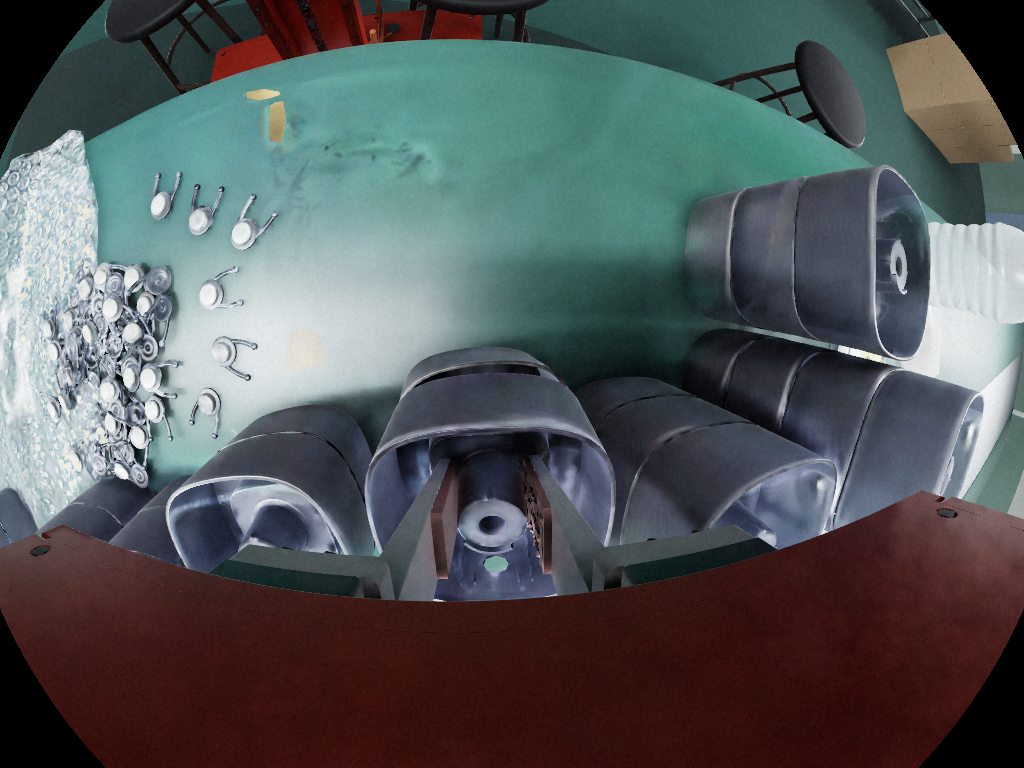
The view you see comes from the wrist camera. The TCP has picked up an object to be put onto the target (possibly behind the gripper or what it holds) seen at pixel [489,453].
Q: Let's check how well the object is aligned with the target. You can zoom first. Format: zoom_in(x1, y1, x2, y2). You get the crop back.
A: zoom_in(330, 300, 660, 630)
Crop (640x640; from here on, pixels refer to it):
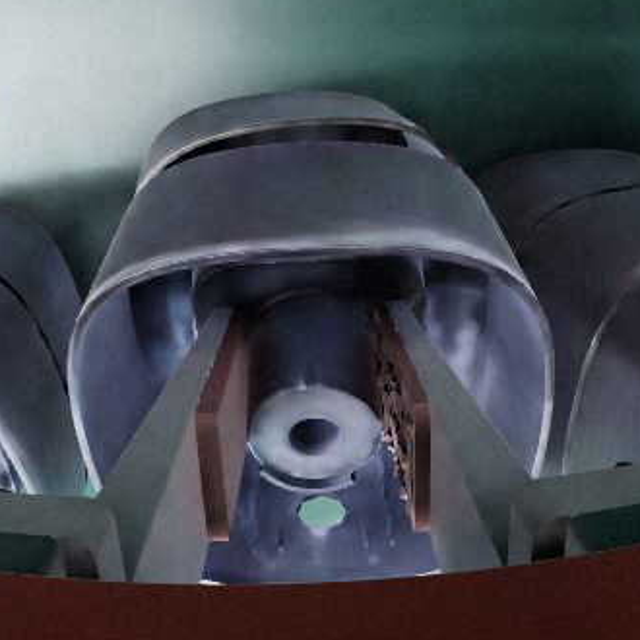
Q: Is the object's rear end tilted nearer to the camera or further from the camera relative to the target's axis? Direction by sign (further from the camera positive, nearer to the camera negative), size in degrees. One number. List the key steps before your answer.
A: Leading end at (310, 316)
30 mm back along its center line: (313, 408)
If it were straight, that would be at (335, 387)
The difference has a component of 14.3 px further from the camera
At about 4.54 px/mm, that's 14.3 / 4.54 = 3.1 mm
Its rear end leans asin(3.1 / 30) = 6° that way, so its leading end points nearer to the camera
Answer: 6
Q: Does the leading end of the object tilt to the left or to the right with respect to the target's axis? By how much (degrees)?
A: 10° right
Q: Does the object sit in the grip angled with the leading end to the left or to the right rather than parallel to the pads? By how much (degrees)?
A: 0°
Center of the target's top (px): (309, 297)
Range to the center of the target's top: 17.2 cm
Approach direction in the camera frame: [-0.20, -0.24, 0.95]
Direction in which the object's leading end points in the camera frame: [-0.07, -0.39, 0.92]
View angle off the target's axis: 26°
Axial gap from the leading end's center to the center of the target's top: 10.1 mm
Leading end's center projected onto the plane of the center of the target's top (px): (303, 297)
